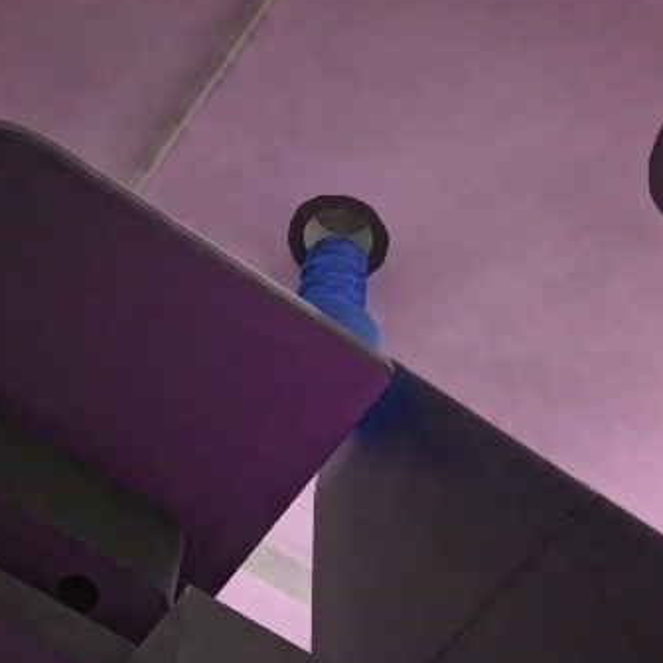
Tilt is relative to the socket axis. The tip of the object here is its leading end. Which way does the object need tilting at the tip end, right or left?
Right
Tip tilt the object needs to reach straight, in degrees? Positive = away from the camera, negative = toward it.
-2°
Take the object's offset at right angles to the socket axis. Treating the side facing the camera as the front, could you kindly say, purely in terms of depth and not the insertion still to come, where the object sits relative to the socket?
Behind it
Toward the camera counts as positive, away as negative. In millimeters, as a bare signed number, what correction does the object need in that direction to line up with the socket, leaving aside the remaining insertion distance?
3.0
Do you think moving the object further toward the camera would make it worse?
No
